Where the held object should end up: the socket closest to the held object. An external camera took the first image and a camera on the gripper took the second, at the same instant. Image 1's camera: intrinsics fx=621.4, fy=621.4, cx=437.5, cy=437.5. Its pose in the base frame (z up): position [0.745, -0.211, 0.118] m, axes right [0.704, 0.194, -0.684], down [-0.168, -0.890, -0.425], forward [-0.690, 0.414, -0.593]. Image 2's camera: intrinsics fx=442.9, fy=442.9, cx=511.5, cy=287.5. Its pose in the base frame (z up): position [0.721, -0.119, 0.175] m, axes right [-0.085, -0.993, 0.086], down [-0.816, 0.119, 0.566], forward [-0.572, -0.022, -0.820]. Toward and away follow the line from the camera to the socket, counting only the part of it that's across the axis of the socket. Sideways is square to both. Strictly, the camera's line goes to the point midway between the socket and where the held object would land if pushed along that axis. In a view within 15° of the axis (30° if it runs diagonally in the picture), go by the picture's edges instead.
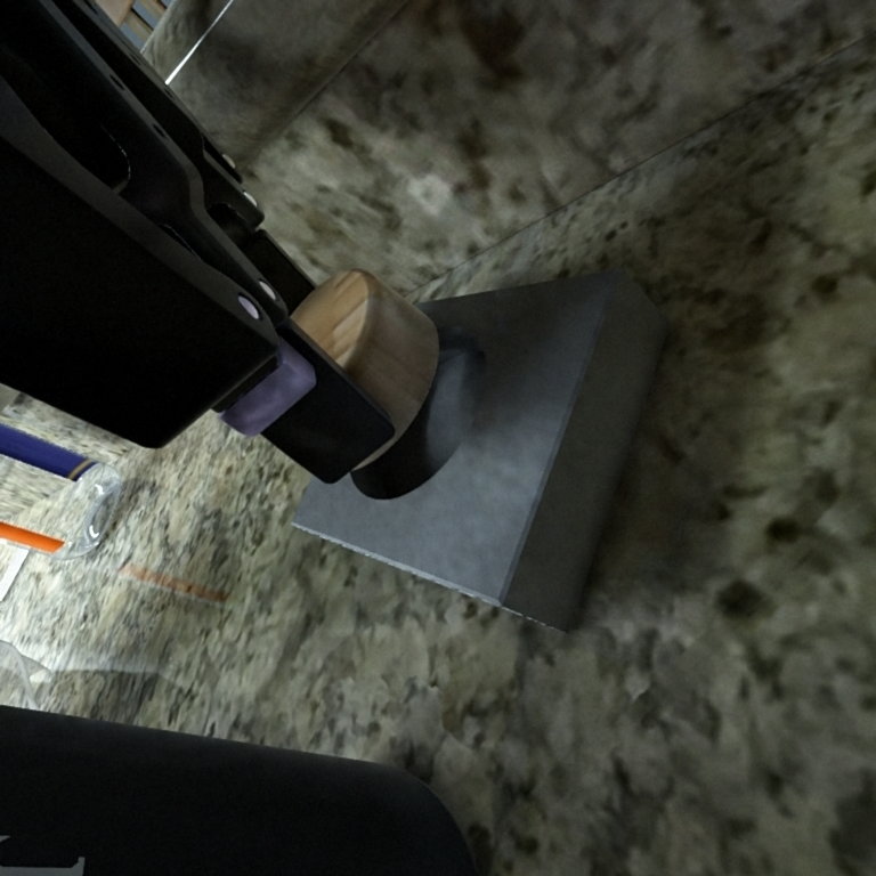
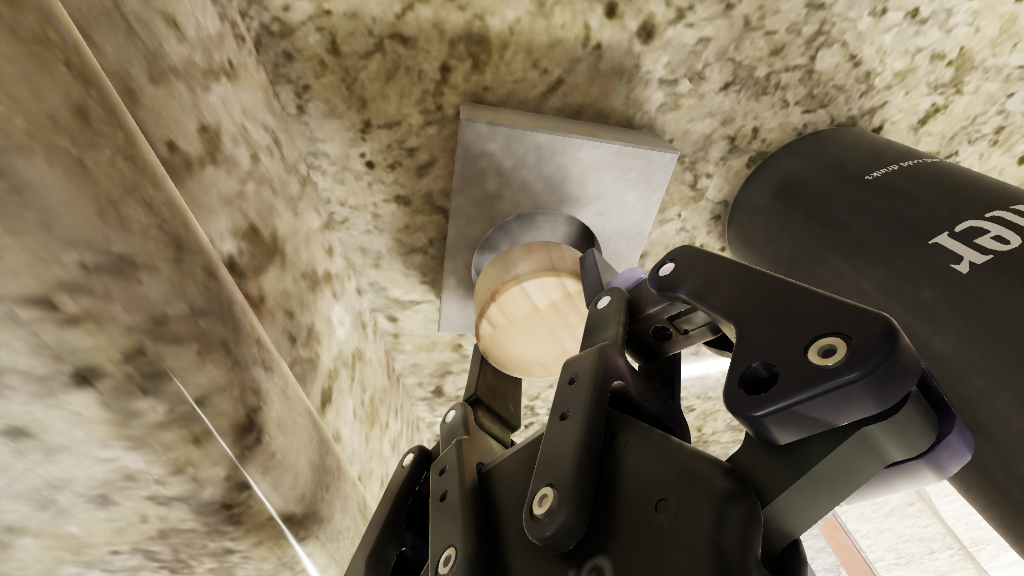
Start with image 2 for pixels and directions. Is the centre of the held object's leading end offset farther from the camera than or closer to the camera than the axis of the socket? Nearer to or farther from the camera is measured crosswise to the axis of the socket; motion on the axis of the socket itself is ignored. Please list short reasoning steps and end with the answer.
Image 2: leading end at [536, 294], socket at [537, 270]
Image 1: leading end at [375, 390], socket at [411, 409]
Let g be the gap along the axis, d the offset away from image 2's camera, and s the offset to the right in image 2
s ≈ -2.7 mm
In image 2 it looks 9.3 mm out along the axis: 0.55 g + 0.84 d + 0.01 s = 9.3
In image 1 it looks 11.2 mm out along the axis: 0.84 g + 0.42 d - 0.35 s = 11.2
Solving: g = 9.9 mm, d = 4.6 mm
=> farther
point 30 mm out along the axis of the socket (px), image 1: [325, 355]
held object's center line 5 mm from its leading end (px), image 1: [361, 381]
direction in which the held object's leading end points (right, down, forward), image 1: [0.69, 0.43, 0.59]
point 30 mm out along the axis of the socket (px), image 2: [549, 315]
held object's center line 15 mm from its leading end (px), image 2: [541, 318]
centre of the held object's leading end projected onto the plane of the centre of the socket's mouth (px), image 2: [533, 281]
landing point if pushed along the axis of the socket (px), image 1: [400, 406]

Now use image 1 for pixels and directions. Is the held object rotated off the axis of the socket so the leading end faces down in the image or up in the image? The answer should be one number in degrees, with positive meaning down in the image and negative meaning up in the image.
0
